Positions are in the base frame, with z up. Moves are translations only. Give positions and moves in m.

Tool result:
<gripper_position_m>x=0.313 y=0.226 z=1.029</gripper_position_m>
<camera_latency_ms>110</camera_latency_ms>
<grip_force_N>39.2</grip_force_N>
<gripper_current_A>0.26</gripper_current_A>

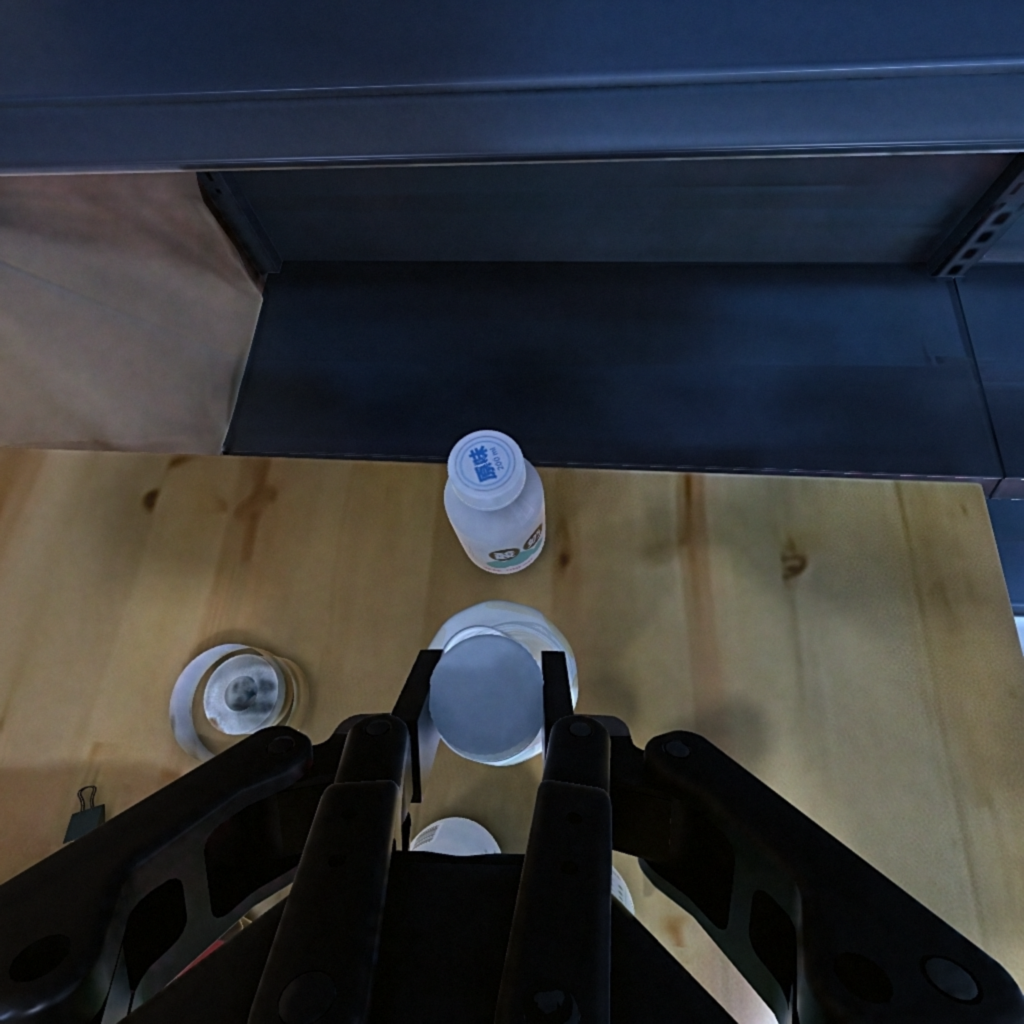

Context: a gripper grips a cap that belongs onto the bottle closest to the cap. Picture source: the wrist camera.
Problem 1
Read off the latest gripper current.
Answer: 0.26 A
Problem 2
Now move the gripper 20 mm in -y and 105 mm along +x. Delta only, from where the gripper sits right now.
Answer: x=0.105 y=-0.020 z=0.000
